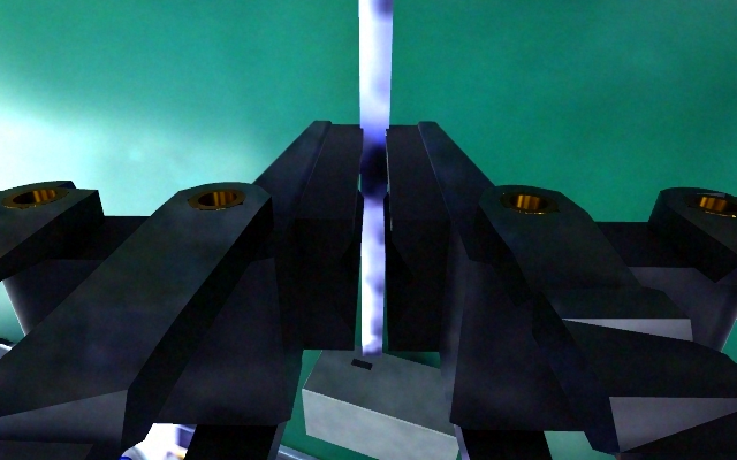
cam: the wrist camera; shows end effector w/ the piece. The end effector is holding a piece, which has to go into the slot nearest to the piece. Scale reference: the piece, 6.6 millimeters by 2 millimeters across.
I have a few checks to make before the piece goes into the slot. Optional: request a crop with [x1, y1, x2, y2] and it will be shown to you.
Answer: [320, 290, 460, 430]
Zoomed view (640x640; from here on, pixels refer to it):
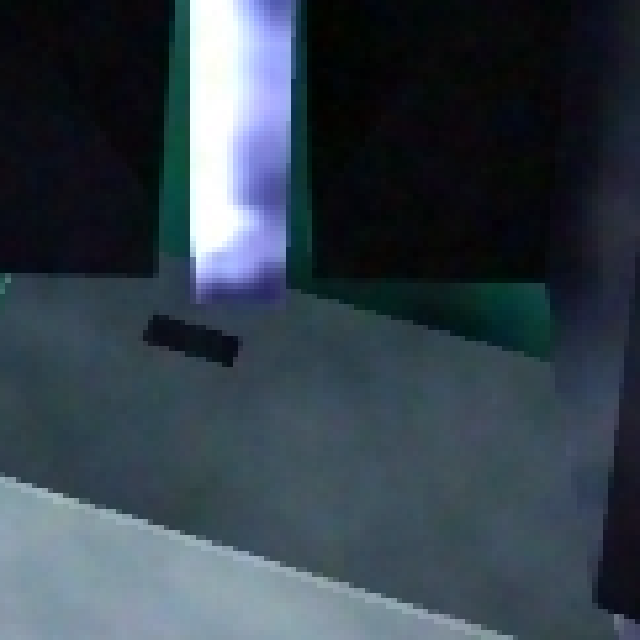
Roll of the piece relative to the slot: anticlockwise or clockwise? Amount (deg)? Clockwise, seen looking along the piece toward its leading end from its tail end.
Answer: 16.1° anticlockwise
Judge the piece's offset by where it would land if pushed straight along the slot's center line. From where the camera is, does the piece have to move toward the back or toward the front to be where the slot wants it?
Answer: back
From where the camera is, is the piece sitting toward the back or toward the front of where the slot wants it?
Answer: front
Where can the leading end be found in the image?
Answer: (239, 293)
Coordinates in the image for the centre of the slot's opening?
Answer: (191, 339)
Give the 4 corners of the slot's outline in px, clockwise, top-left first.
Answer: (153, 313), (242, 338), (231, 367), (141, 340)
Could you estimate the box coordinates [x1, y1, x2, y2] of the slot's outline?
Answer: [141, 313, 242, 367]
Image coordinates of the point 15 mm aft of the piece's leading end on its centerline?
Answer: (241, 156)
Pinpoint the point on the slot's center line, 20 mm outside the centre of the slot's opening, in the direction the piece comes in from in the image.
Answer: (196, 169)
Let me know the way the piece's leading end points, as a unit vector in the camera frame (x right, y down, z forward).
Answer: [0.00, 0.80, 0.59]
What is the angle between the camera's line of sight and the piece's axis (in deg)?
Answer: 38.0
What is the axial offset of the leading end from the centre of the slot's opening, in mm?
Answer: 10.9
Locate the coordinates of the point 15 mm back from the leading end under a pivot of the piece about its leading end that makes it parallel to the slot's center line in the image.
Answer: (246, 156)
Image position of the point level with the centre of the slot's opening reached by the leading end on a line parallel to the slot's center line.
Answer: (235, 382)
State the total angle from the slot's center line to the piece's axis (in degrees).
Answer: 1.4
